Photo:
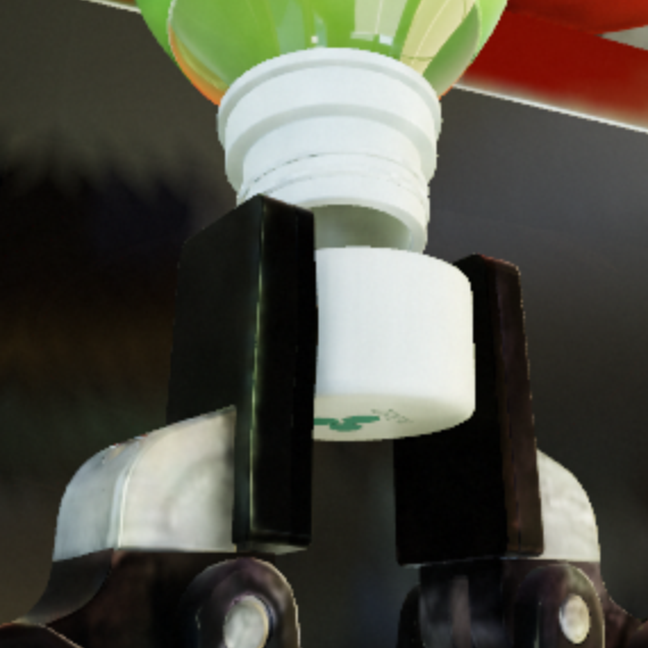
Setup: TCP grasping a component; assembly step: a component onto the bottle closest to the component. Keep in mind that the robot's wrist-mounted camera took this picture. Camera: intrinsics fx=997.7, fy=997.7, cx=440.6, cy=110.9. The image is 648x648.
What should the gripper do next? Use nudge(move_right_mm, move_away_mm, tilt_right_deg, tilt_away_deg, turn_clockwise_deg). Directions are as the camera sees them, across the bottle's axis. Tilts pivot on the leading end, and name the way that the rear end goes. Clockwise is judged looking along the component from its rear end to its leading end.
nudge(-2.6, 0.2, 3, -9, 0)
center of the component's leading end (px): [356, 284]
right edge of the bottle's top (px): [427, 241]
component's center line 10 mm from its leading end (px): [355, 360]
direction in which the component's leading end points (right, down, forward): [-0.03, -0.88, 0.47]
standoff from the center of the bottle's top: 6 mm
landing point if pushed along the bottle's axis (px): [354, 245]
